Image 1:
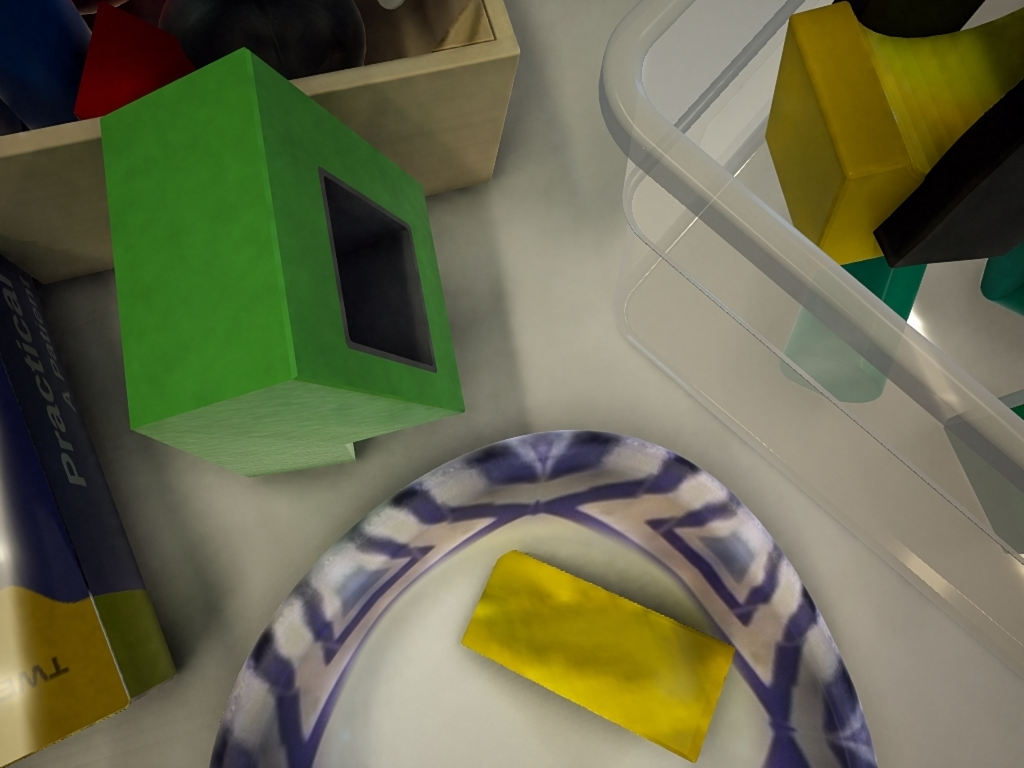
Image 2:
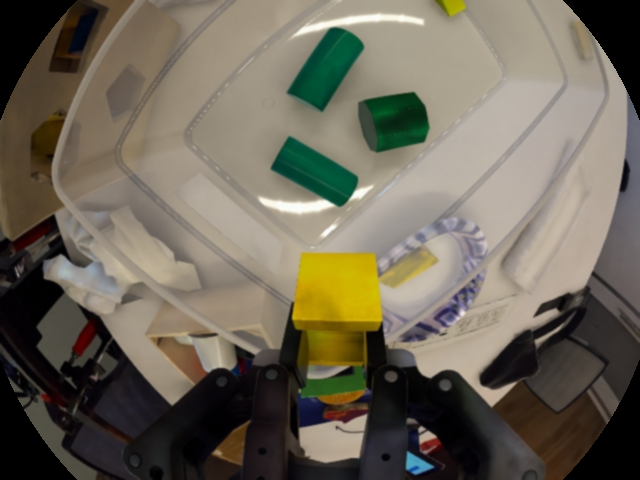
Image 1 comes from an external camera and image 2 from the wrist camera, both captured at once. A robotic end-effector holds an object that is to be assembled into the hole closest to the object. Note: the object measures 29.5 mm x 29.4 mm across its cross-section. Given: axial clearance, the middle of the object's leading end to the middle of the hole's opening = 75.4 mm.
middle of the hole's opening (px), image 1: x=382, y=278
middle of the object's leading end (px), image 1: x=798, y=153
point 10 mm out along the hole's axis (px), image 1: x=429, y=262
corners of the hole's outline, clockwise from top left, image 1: x=323, y=174, x=408, y=229, x=433, y=366, x=350, y=341
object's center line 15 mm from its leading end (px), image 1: x=894, y=130
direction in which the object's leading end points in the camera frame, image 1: [-0.97, 0.20, 0.13]
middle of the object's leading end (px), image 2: x=335, y=341
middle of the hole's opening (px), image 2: x=333, y=358
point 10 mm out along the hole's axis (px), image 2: x=333, y=358
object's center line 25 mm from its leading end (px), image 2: x=336, y=323
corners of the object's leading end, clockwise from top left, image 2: x=311, y=317, x=361, y=318, x=362, y=366, x=307, y=365
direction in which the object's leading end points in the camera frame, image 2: [0.04, 0.71, 0.71]
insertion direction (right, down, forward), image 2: [0.04, 0.55, 0.83]
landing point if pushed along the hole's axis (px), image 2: x=334, y=354
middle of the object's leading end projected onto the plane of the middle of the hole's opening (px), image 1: x=395, y=289

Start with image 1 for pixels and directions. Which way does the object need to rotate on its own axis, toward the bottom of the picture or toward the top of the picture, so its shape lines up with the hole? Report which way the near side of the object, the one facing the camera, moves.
down

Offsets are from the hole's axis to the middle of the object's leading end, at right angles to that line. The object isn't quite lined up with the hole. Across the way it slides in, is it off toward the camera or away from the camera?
away

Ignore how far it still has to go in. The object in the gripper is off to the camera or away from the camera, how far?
Away from the camera, 4 mm.

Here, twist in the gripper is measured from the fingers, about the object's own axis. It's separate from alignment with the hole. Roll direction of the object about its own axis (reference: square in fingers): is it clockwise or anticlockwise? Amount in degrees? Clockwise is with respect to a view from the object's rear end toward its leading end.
0 degrees

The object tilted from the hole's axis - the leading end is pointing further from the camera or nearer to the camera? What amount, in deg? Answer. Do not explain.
nearer, 10 degrees

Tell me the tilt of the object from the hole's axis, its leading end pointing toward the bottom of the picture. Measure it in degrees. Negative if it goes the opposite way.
-6

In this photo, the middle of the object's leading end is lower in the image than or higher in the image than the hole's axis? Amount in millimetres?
lower, 3 mm

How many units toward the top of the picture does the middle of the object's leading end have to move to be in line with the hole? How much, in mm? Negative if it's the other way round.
3

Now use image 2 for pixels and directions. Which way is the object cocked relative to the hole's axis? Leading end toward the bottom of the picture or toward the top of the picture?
down

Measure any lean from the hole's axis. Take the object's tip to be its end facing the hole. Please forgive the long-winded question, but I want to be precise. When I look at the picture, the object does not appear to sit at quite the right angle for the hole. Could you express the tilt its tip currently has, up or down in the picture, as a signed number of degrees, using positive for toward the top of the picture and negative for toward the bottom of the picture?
-12°
